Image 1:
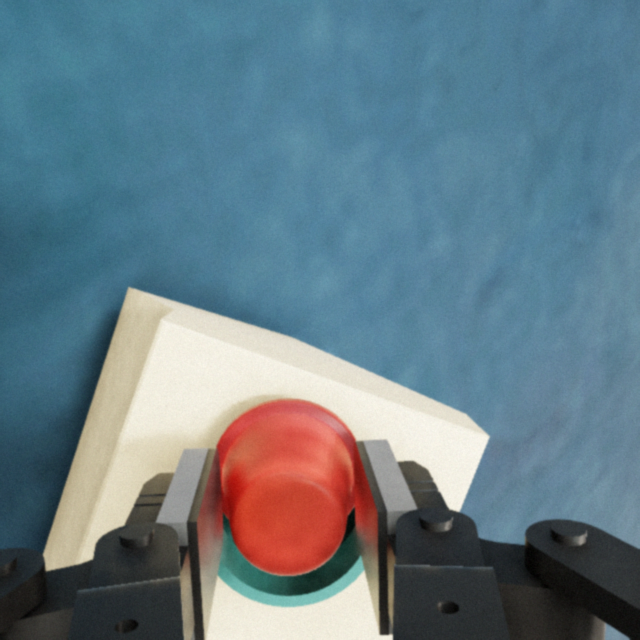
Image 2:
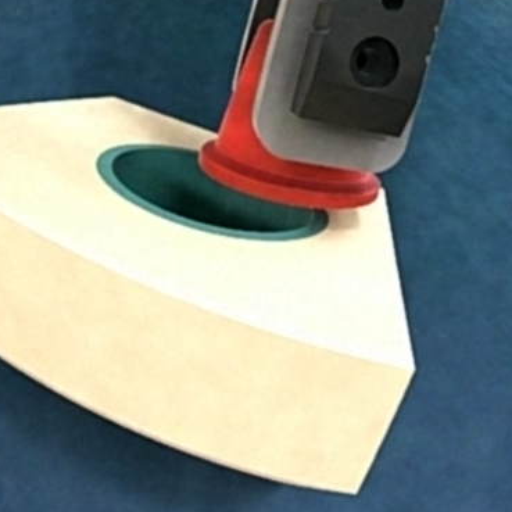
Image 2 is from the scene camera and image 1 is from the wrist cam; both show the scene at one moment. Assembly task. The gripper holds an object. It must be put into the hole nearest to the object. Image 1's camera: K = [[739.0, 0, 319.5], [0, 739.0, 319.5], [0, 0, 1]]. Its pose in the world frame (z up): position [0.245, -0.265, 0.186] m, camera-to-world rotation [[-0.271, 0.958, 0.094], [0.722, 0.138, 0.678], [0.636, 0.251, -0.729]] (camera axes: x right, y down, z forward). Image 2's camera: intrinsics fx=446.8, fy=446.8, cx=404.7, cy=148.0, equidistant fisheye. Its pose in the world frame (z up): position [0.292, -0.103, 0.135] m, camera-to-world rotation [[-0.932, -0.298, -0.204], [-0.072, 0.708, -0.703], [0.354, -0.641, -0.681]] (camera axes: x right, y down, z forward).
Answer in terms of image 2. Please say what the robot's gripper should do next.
Tilt the object's rear end 5 degrees to the right, pivoting on its leading end. Move the object 12.7 mm to the left and 2.8 mm toward the viewer. Then slide it straight in.
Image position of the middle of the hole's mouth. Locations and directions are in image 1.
(290, 518)
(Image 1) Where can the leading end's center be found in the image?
(287, 470)
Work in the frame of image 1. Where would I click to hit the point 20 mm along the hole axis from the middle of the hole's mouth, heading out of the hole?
(291, 555)
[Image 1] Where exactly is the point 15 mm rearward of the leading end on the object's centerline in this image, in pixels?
(288, 499)
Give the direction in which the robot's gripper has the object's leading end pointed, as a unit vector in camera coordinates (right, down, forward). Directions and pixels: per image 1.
[-0.05, -0.20, 0.98]
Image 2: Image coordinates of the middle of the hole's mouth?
(214, 184)
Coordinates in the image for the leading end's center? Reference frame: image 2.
(289, 175)
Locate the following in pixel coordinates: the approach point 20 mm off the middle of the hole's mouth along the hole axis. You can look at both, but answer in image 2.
(244, 74)
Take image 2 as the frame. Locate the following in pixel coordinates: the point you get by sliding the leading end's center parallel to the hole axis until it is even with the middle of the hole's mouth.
(282, 199)
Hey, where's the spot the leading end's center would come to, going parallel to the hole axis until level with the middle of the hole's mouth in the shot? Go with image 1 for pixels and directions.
(287, 463)
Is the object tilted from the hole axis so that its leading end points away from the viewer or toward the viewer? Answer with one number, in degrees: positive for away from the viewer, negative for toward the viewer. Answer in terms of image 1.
-5
